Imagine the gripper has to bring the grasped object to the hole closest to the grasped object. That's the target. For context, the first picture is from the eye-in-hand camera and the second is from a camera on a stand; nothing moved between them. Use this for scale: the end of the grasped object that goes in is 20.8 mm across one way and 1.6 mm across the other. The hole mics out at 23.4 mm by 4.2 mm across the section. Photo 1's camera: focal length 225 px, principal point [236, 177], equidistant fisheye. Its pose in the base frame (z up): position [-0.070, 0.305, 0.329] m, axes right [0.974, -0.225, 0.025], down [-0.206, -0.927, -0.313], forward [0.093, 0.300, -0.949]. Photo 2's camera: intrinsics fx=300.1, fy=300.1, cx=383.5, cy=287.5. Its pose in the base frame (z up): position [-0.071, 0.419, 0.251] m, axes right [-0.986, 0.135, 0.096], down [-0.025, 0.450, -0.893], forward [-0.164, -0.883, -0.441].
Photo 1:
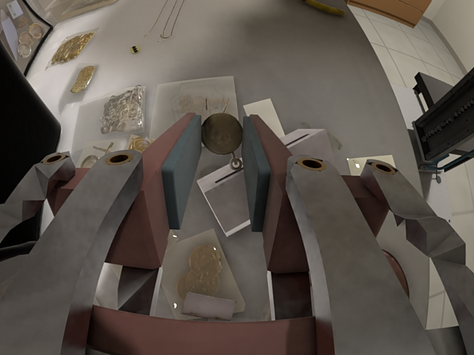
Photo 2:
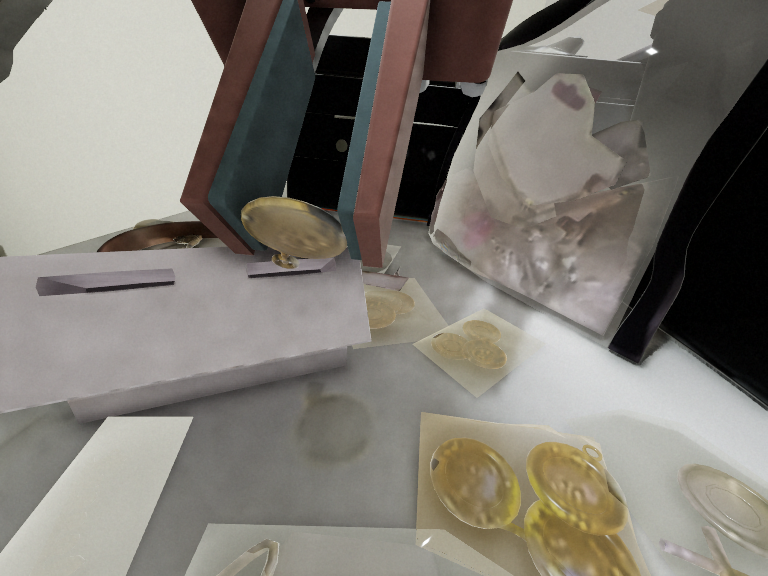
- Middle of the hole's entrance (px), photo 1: [234, 172]
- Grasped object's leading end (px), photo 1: [238, 169]
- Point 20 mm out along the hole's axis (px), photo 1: [218, 137]
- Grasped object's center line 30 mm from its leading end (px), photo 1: [213, 117]
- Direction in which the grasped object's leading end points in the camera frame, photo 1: [0.39, 0.81, 0.43]
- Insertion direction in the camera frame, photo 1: [0.40, 0.87, 0.30]
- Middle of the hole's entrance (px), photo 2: [293, 267]
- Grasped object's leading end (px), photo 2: [284, 266]
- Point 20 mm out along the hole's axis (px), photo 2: [305, 250]
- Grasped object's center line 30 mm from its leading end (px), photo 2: [304, 210]
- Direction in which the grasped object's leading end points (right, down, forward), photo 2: [-0.41, 0.26, 0.87]
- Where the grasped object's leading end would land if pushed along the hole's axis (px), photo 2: [284, 266]
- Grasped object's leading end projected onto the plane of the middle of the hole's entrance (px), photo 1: [238, 170]

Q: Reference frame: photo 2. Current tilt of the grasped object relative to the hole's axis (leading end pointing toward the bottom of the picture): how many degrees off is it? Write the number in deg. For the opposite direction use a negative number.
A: 9

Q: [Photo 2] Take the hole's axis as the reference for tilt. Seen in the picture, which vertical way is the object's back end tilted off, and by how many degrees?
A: Up, 9°

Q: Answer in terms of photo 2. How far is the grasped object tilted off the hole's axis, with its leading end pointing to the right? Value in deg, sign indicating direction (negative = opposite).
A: -1

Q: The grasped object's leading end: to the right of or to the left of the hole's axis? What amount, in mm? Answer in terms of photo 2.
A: Left, 2.5 mm

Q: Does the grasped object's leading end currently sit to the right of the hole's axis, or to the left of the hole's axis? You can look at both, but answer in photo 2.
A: Left

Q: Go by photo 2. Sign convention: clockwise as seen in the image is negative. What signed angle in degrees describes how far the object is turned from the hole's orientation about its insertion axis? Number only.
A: -20

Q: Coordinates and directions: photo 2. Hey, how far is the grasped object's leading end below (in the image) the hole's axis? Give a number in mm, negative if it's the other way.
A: 0.0

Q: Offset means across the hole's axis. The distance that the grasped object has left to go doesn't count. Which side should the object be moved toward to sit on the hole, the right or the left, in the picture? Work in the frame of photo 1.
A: left

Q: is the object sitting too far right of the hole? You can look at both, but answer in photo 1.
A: yes
